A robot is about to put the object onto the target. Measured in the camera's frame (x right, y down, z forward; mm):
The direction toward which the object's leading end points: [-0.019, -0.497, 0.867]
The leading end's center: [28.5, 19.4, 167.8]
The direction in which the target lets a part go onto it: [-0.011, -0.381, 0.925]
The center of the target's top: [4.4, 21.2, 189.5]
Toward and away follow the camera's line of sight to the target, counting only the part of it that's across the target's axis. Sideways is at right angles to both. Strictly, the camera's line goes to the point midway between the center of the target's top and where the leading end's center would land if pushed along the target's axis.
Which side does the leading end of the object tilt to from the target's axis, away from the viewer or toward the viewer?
Toward

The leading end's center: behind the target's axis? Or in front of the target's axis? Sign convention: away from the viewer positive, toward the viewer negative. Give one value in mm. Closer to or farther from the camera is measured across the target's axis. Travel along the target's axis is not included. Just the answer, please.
-4.9

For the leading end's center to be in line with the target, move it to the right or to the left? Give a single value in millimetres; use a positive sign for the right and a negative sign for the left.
-25.4
